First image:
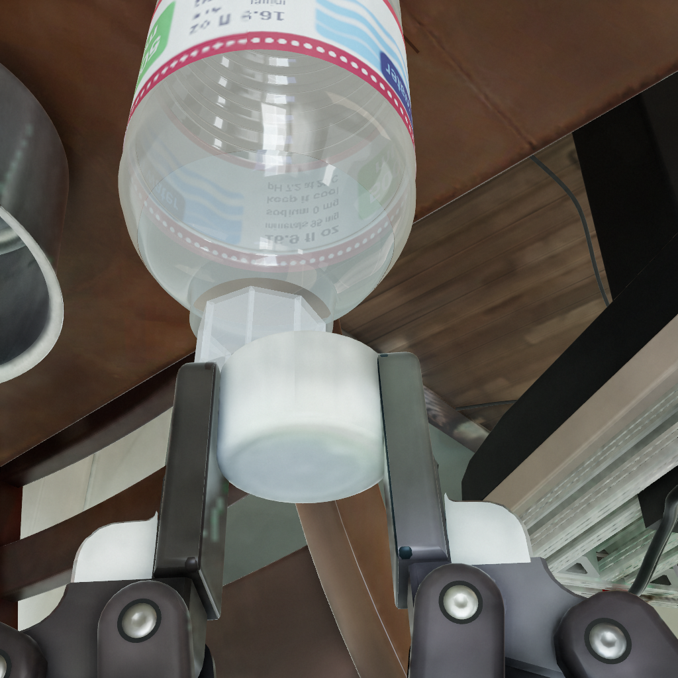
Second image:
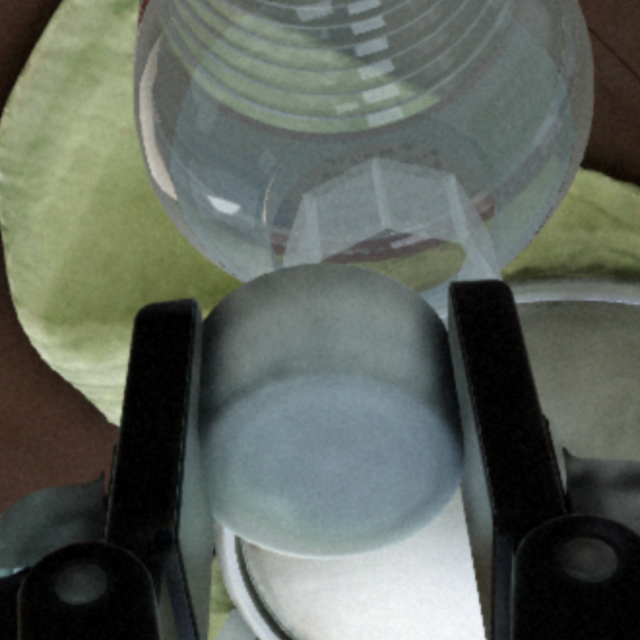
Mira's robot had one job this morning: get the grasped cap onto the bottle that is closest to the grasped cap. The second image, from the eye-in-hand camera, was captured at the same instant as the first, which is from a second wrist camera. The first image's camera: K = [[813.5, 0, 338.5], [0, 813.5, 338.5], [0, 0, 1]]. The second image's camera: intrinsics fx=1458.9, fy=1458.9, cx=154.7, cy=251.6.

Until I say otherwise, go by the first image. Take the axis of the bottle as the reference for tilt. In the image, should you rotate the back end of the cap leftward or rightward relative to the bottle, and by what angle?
Leftward, 2°

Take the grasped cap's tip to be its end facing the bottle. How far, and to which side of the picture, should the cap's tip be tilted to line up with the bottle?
2° to the right

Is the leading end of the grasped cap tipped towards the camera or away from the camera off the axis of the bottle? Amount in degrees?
Away, 1 degree

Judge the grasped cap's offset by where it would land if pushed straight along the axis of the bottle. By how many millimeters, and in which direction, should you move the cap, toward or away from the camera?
6.1 mm away from the camera

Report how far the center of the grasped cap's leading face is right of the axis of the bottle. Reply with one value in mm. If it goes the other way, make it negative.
8.5

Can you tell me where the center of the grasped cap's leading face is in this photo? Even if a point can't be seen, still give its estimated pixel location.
(305, 381)

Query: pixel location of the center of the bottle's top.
(257, 383)

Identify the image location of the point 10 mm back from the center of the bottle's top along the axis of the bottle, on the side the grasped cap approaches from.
(254, 430)

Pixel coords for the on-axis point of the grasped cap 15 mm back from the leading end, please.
(305, 457)

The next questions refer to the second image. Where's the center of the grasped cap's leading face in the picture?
(320, 366)

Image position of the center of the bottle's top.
(396, 307)

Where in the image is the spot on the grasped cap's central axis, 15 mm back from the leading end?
(325, 458)

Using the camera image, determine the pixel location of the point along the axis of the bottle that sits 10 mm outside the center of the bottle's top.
(406, 362)

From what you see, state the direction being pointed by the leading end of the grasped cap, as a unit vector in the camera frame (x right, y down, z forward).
[0.06, -0.58, 0.81]

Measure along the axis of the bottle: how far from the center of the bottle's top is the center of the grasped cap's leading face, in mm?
3.3 mm

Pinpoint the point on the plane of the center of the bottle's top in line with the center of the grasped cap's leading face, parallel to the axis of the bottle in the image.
(319, 348)

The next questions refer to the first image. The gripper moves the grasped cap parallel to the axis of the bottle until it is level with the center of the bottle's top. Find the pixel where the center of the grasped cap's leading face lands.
(305, 366)

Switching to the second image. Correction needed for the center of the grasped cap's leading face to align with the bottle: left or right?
Right

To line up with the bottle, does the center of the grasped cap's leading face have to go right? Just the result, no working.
Yes
